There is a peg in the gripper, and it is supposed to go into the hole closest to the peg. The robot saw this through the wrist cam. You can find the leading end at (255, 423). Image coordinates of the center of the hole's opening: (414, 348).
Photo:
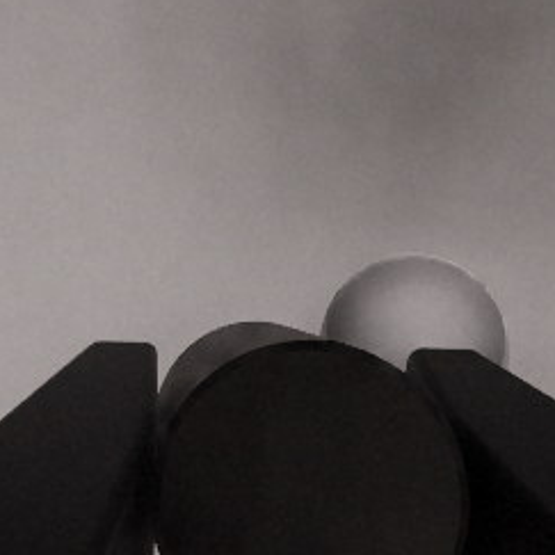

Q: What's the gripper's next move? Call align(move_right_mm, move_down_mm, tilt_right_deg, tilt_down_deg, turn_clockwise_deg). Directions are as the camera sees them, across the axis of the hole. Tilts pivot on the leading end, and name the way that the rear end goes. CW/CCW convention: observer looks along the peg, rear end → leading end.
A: align(12.2, -2.8, -9, 6, 0)
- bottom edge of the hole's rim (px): (414, 441)
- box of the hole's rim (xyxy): [322, 255, 508, 441]
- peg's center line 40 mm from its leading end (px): (296, 481)
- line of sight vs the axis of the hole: 8 deg
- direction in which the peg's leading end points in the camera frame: [0.01, 0.11, 0.99]
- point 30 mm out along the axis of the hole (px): (411, 402)
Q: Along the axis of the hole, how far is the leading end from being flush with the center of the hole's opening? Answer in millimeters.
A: Unclear from nearly end-on: about 19 to 36 mm. A look from the side would settle it.
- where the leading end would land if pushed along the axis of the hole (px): (282, 374)
